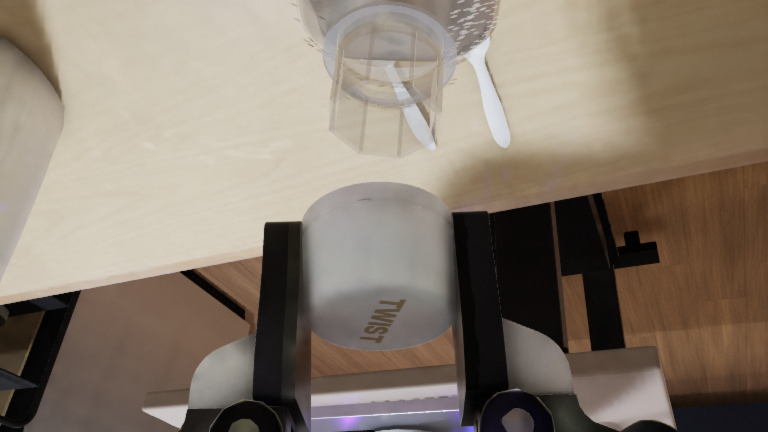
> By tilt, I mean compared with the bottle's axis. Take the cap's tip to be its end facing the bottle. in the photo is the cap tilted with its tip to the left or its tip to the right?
left
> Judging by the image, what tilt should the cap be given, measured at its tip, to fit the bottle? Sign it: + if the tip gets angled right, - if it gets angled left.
6°
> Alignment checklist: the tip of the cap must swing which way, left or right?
right
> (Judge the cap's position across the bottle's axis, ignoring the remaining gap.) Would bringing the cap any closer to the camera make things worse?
No
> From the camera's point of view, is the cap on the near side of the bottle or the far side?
The far side.
